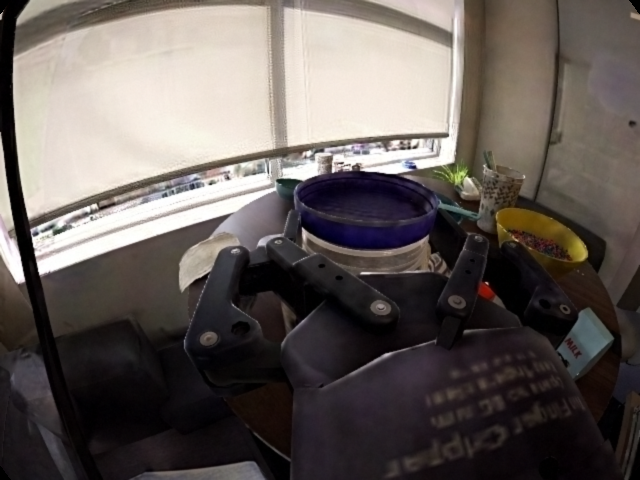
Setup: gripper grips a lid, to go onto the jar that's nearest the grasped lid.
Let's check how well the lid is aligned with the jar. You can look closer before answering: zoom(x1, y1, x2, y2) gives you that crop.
zoom(250, 100, 520, 370)
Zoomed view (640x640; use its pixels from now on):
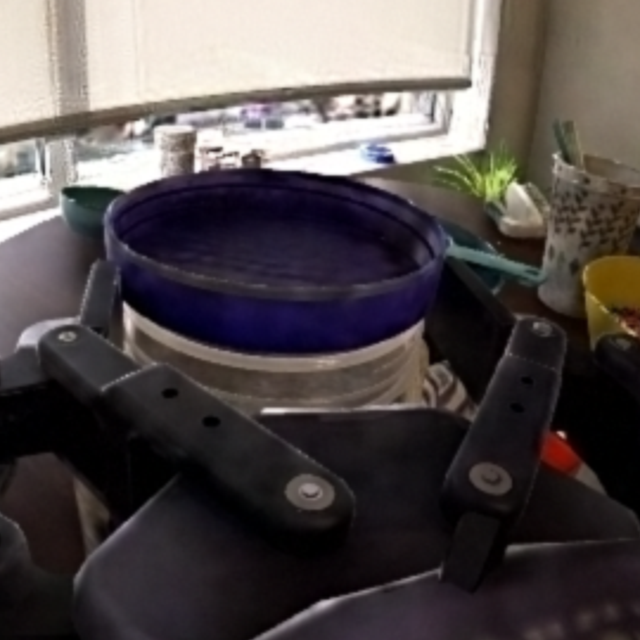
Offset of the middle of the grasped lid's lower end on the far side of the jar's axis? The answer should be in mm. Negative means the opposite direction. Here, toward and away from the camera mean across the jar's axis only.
-5.3
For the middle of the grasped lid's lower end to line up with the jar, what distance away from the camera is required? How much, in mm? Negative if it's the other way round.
5.3
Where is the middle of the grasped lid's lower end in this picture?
(272, 269)
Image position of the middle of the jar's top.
(272, 274)
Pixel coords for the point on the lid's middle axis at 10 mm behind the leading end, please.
(275, 235)
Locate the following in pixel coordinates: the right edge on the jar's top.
(425, 288)
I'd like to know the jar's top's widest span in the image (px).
310
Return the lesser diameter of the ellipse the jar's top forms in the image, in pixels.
142
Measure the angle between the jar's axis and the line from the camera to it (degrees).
64
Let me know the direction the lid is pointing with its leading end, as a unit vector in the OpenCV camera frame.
[0.01, 0.86, 0.50]
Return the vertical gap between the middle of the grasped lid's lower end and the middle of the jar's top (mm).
4.3
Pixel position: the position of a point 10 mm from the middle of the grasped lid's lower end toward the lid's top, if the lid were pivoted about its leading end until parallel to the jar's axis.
(275, 236)
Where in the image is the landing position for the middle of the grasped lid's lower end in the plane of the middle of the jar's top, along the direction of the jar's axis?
(271, 283)
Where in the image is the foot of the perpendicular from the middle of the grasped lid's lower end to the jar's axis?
(273, 261)
